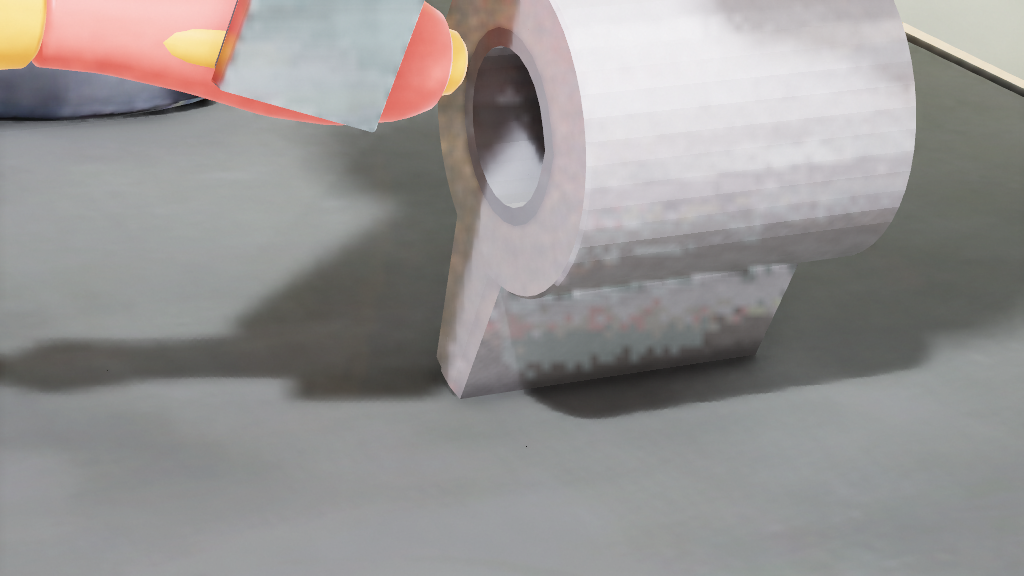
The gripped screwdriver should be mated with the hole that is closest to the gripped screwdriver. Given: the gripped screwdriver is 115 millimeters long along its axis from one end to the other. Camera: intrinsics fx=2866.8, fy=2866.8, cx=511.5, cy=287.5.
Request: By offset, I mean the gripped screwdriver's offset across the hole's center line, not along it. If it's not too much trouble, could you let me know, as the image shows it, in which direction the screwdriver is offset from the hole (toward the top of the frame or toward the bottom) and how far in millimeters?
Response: Toward the top of the frame, 10 mm

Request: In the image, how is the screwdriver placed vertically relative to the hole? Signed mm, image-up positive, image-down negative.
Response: +10 mm

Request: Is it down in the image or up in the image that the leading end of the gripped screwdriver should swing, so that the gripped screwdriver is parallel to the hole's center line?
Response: up

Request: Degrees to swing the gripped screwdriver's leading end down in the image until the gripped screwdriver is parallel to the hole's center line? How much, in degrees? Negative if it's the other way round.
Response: -11

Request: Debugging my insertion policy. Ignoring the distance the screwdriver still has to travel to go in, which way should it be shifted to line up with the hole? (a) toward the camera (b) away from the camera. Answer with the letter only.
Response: b

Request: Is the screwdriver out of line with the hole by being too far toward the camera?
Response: Yes
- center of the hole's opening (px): (508, 127)
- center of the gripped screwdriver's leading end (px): (463, 64)
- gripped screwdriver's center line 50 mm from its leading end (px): (127, 27)
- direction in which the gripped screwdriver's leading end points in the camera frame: [0.90, 0.07, 0.42]
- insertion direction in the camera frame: [0.90, -0.12, 0.42]
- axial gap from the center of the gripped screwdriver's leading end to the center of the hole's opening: 10 mm
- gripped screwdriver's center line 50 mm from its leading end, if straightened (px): (128, 96)
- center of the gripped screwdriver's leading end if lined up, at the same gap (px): (448, 133)
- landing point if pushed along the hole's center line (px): (523, 58)
